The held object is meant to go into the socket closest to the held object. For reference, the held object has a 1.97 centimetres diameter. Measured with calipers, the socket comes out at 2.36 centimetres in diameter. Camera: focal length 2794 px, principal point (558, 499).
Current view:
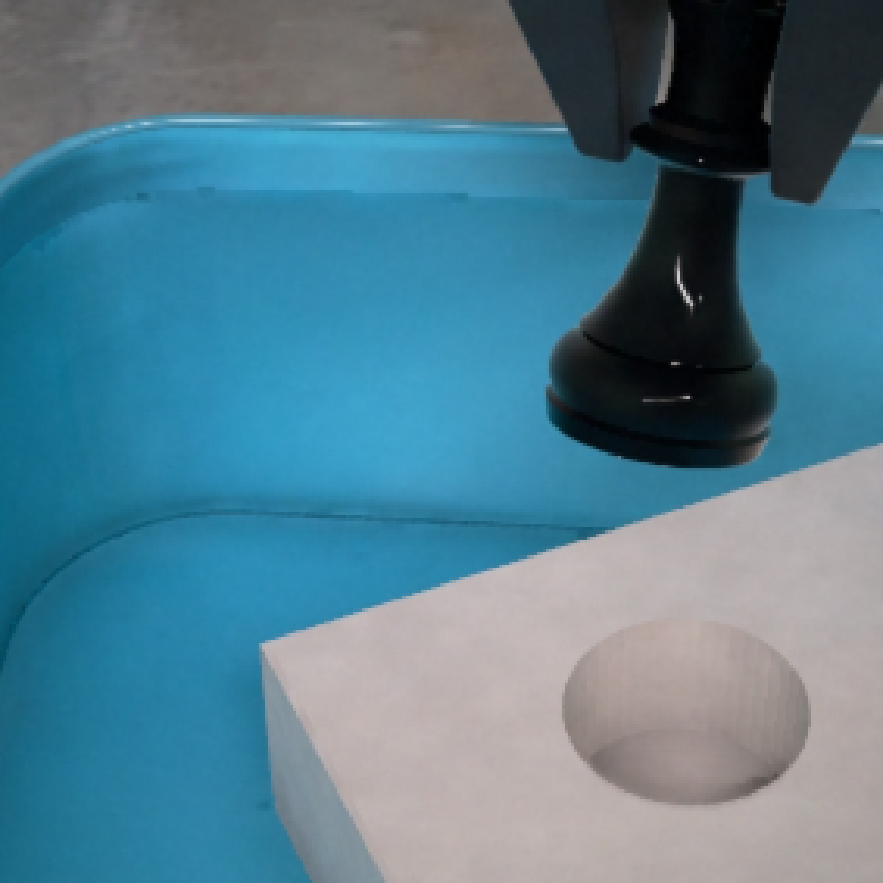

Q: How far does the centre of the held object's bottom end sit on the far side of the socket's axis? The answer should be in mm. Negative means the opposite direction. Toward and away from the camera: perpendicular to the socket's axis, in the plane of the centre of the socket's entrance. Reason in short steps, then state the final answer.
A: Leading end at (653, 432), socket at (686, 708)
Gap along the axis ≈ 36.9 mm
Pushed straight in, it lands at (638, 717)
Its miss has a component of 12.2 px toward the camera
Scale that way ≈ 7.95 px/mm
Offset = 12.2 / 7.95 = 1.5 mm
Answer: -1.5
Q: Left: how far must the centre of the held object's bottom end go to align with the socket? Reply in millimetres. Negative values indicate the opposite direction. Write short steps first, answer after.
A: Leading end at (653, 432), socket at (686, 708)
Gap along the axis ≈ 36.9 mm
Pushed straight in, it lands at (638, 717)
Its miss has a component of 46.9 px left
Scale that way ≈ 10.57 px/mm
Offset = 46.9 / 10.57 = 4.4 mm
Answer: -4.4
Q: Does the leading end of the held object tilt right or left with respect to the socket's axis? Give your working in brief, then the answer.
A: Leading end at (653, 432)
30 mm back along its center line: (718, 87)
If it were straight, that would be at (669, 150)
The difference has a component of 44.7 px right
At about 12.54 px/mm, that's 44.7 / 12.54 = 3.6 mm
Its top leans asin(3.6 / 30) = 7° that way, so its leading end points left
Answer: Left
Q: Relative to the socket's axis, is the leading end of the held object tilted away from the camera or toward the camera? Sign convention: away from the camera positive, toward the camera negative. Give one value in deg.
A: -26
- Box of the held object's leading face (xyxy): [543, 395, 765, 472]
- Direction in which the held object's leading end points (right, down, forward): [-0.16, 0.93, 0.32]
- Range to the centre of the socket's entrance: 26.6 cm
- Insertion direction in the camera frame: [-0.02, 0.71, 0.70]
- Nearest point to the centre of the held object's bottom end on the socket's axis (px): (706, 423)
